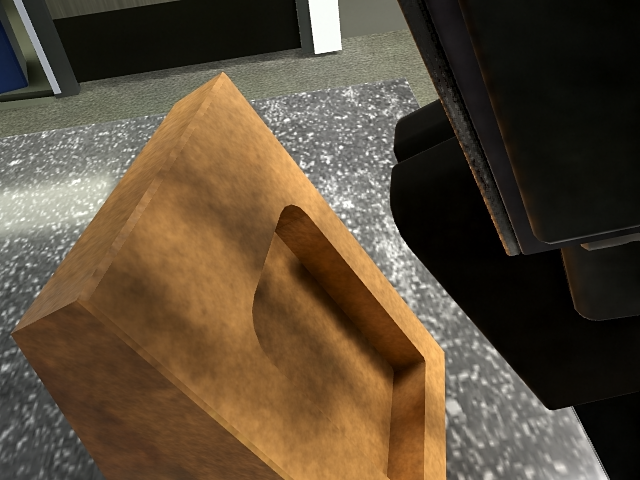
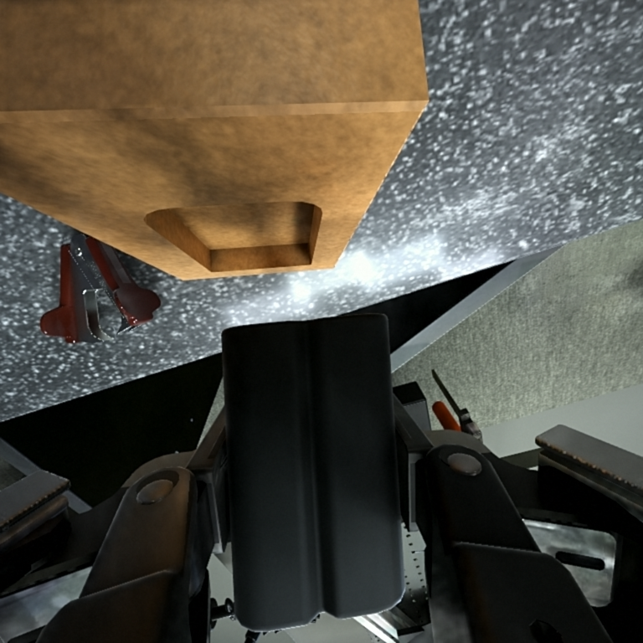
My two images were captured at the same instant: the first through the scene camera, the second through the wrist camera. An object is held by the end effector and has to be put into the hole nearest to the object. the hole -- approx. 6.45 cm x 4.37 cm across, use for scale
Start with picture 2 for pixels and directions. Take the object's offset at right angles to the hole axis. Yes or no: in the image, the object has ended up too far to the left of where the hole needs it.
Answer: No

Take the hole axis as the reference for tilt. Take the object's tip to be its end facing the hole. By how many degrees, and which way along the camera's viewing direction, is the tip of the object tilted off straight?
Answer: 4° away from the camera

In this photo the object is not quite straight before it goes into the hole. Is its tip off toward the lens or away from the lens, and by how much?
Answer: Away from the lens, 4°
